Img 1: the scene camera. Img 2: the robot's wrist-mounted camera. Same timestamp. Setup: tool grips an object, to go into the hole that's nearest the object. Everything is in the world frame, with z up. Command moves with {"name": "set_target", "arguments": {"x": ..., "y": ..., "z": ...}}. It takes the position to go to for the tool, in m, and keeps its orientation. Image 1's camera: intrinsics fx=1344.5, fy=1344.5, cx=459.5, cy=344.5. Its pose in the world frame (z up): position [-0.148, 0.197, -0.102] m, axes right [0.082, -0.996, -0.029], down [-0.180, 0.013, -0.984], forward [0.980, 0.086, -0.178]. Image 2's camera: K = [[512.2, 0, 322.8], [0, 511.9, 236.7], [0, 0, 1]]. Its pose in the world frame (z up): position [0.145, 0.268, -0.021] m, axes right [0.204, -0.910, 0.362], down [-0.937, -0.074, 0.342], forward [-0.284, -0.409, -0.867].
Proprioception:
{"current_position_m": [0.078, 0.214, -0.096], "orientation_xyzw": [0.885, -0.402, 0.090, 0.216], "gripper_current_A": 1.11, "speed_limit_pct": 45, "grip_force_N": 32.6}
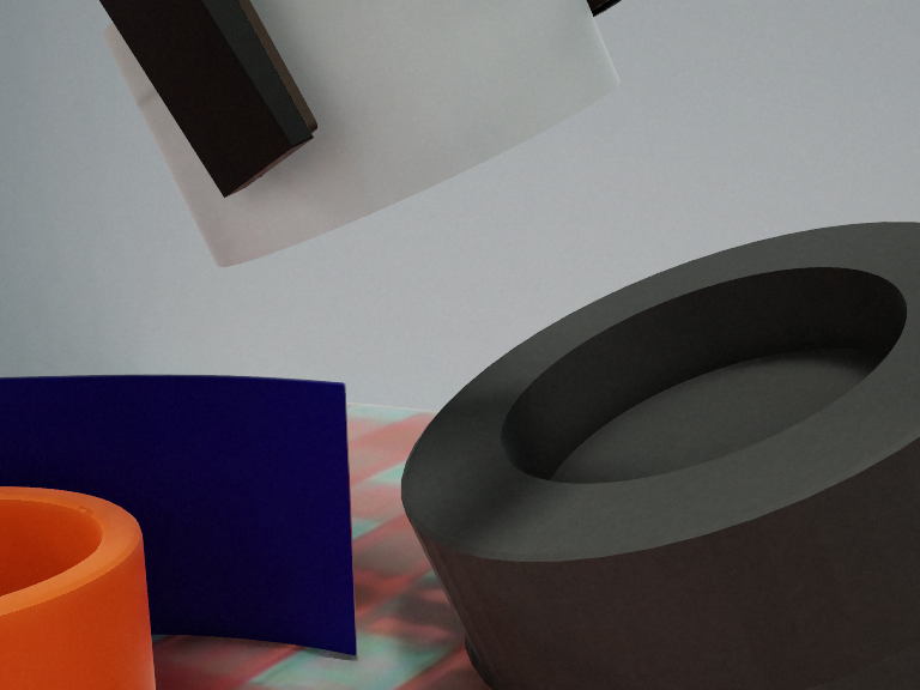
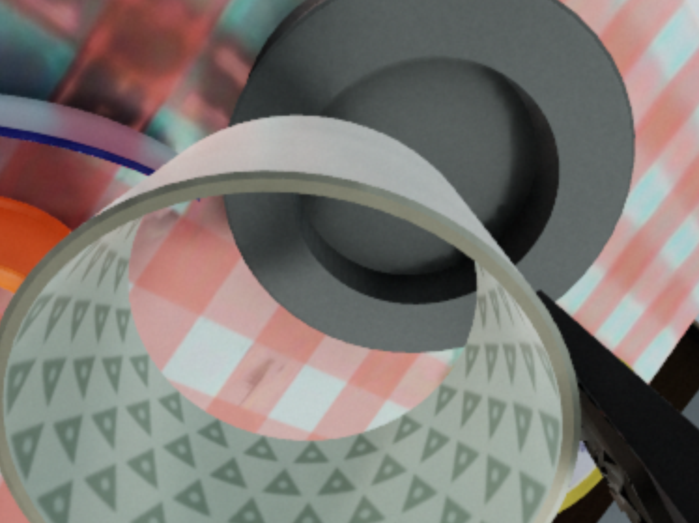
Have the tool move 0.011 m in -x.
{"name": "set_target", "arguments": {"x": 0.067, "y": 0.214, "z": -0.096}}
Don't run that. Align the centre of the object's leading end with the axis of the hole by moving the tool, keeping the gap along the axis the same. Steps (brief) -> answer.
Now at [0.078, 0.214, -0.096]
Move by [0.008, -0.031, 0.014]
x: 0.078 + 0.008 = 0.086
y: 0.214 - 0.031 = 0.183
z: -0.096 + 0.014 = -0.082
So: {"name": "set_target", "arguments": {"x": 0.086, "y": 0.183, "z": -0.082}}
